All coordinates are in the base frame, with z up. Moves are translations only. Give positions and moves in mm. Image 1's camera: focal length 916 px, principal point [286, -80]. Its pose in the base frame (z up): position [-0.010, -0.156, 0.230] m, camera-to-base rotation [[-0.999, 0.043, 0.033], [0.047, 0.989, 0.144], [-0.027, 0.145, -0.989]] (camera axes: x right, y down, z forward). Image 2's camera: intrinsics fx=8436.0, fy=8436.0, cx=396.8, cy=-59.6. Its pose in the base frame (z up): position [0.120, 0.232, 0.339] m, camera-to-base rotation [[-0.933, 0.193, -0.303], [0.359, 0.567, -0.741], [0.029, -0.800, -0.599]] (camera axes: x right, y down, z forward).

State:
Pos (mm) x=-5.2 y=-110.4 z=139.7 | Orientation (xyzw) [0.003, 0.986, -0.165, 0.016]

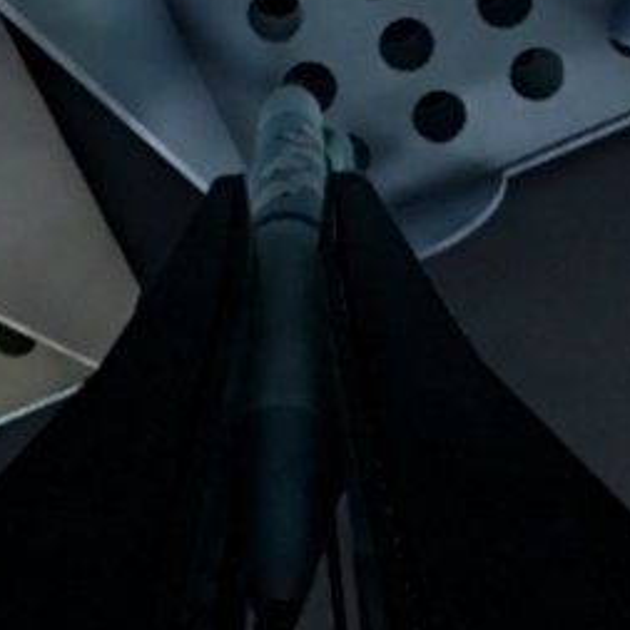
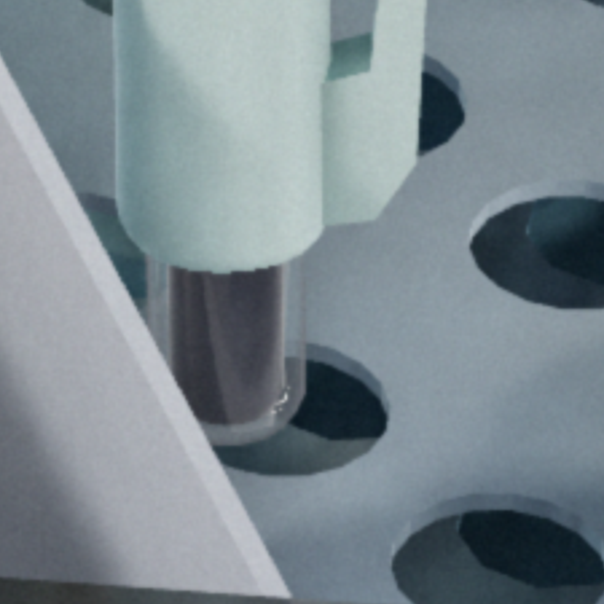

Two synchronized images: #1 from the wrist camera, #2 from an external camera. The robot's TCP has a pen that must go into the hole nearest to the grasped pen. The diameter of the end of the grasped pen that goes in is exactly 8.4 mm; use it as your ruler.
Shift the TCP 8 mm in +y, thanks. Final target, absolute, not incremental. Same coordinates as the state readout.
x=-5.2 y=-102.4 z=139.7
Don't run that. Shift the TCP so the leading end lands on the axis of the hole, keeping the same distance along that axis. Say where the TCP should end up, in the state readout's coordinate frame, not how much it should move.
x=-9.1 y=-112.4 z=139.7
